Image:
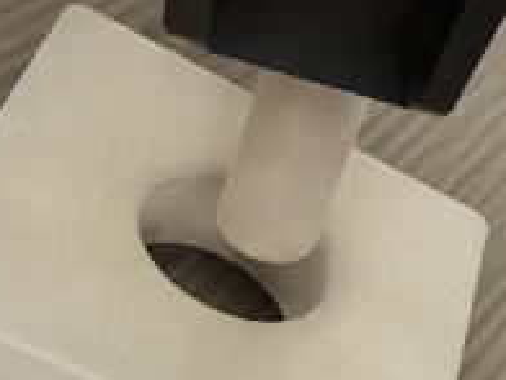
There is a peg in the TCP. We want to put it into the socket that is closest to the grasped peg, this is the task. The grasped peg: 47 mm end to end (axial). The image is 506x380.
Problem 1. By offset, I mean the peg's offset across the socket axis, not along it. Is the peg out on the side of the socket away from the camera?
Yes
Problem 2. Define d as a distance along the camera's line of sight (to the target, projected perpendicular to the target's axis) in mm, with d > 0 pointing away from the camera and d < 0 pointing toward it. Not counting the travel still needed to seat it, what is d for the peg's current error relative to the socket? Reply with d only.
0.7
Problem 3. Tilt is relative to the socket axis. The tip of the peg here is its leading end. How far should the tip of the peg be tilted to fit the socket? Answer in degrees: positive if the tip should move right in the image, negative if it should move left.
-8°
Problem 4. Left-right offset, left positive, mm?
-1.5 mm
